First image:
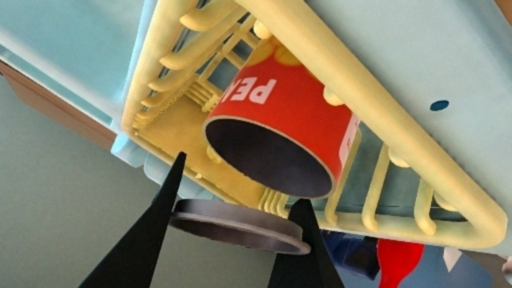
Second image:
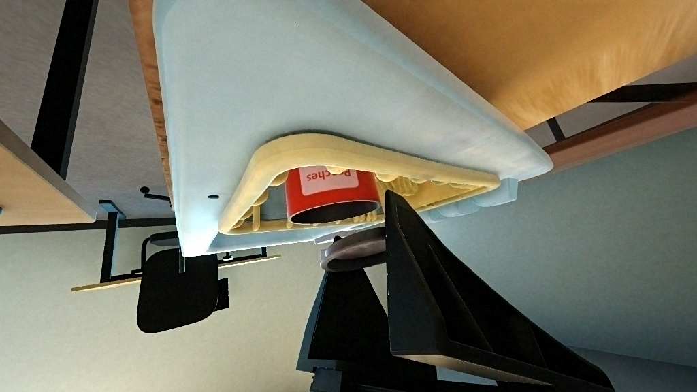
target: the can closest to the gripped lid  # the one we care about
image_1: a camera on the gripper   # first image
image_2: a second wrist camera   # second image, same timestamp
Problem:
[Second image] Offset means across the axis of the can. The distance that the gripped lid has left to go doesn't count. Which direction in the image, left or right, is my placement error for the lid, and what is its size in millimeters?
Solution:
Right, 17.9 mm
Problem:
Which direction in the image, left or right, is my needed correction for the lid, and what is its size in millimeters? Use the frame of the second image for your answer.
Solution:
Left, 17.9 mm
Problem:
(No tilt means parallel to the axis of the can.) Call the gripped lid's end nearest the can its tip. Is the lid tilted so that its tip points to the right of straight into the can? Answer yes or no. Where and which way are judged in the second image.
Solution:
no
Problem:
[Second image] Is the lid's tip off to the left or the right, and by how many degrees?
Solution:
The left, 3°
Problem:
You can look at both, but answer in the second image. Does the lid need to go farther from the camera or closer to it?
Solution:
Closer to the camera, by 3.5 mm.
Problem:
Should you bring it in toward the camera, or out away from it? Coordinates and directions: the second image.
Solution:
In toward the camera
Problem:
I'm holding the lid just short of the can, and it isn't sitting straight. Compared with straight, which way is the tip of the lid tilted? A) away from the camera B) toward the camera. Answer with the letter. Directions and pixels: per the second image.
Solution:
A
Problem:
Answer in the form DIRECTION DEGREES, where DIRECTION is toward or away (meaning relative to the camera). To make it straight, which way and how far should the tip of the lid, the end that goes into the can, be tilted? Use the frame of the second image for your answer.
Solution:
toward 15
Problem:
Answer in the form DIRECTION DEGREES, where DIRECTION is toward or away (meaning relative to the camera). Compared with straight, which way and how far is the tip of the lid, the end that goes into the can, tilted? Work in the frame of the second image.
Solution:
away 15
